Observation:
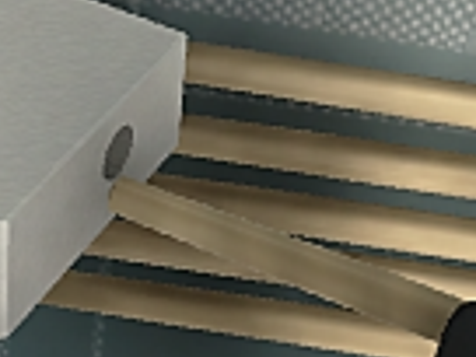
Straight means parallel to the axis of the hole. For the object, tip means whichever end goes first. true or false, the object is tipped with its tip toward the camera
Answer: true

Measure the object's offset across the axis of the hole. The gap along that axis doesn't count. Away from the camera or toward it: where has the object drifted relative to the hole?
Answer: Toward it

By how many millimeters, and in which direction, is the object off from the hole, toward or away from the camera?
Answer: 3 mm toward the camera

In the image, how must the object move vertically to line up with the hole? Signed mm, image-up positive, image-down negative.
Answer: +4 mm
